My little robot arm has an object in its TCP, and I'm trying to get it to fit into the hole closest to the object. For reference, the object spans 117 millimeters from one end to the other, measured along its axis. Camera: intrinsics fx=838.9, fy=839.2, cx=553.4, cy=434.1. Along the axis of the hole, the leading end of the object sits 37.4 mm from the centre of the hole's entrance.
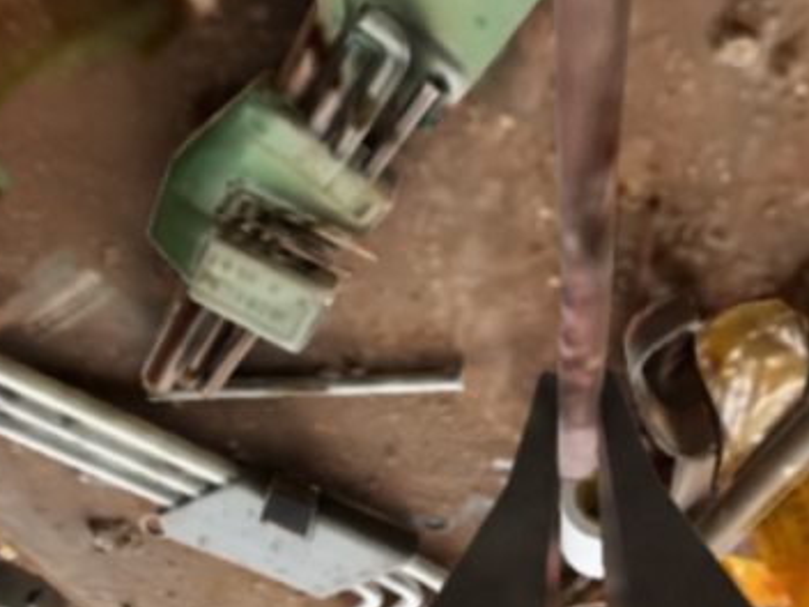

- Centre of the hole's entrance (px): (606, 496)
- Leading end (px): (576, 465)
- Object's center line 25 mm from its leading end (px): (577, 410)
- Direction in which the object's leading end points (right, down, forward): [0.01, 0.42, 0.91]
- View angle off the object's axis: 23 deg
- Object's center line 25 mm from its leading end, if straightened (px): (577, 420)
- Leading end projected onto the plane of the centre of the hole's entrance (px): (574, 513)
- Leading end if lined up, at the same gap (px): (614, 444)
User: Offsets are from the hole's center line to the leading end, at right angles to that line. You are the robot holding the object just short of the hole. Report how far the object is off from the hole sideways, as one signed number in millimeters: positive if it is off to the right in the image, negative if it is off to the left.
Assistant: -7.5 mm
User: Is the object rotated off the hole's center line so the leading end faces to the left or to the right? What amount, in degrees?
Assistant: 0 deg
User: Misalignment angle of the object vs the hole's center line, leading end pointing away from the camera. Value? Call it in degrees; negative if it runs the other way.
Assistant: -4
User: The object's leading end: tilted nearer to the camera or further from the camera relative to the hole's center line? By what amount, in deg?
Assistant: Nearer, 4 deg
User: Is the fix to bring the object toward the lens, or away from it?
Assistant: Away from the lens, 5.4 mm.
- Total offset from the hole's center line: 9.3 mm
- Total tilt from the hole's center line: 4 deg
